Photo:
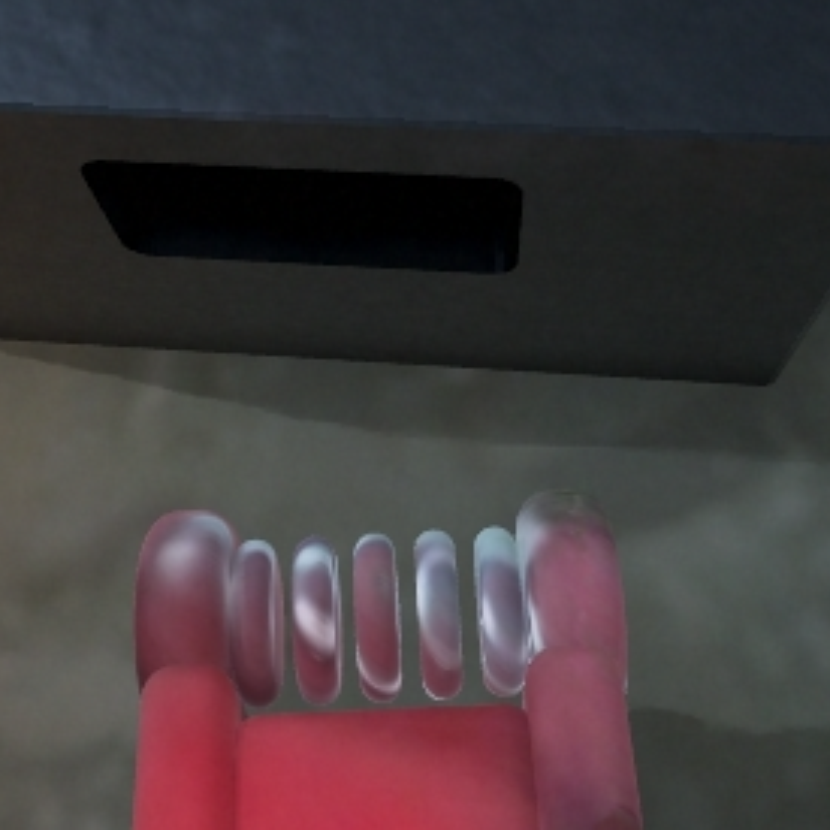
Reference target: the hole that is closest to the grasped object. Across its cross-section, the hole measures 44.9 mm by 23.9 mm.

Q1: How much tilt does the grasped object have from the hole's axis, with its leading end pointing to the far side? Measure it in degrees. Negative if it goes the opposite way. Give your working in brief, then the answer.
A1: If it were straight, the grasped object would be seen about 77° from end-on
It's seen about 65° from end-on
Its tail end leans 77 - 65 = 12° to the near side, so its leading end points to the far side
Answer: 12

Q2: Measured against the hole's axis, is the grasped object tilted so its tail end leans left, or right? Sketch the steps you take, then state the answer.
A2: Leading end at x=376, y=510
20 mm back along its center line: x=384, y=722
If it were straight, that would be at x=357, y=730
The difference has a component of 23.9 px right
At about 11.31 px/mm, that's 23.9 / 11.31 = 2.1 mm
Its tail end leans asin(2.1 / 20) = 6° that way, so its leading end points left
Answer: Right

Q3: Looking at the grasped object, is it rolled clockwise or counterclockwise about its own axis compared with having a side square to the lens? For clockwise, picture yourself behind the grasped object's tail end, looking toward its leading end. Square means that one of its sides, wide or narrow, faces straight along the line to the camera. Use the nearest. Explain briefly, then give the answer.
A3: Across its leading end, its midline runs from x=162, y=522 to x=593, y=498
Square to the camera, that would run from x=160, y=518 to x=592, y=502
So it's rolled about 2° counterclockwise
Answer: Counterclockwise

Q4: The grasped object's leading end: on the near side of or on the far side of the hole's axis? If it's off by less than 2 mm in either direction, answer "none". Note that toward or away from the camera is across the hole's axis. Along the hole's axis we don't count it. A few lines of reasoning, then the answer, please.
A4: Leading end at x=376, y=510, hole at x=307, y=220
Gap along the axis ≈ 31.0 mm
Pushed straight in, it lands at x=401, y=216
Its miss has a component of 13.2 px to the near side
Scale that way ≈ 3.99 px/mm
Offset = 13.2 / 3.99 = 3.3 mm
Answer: Near side

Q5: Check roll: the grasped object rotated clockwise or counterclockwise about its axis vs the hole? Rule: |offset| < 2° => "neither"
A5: neither

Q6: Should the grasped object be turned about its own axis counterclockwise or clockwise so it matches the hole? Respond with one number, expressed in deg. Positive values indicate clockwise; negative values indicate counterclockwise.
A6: 0
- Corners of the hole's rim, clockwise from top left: x=72, y=158, x=524, y=179, x=516, y=275, x=127, y=254
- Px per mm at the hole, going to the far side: 3.9
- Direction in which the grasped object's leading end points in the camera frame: [-0.02, -0.83, 0.56]
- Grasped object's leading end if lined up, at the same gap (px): x=274, y=508
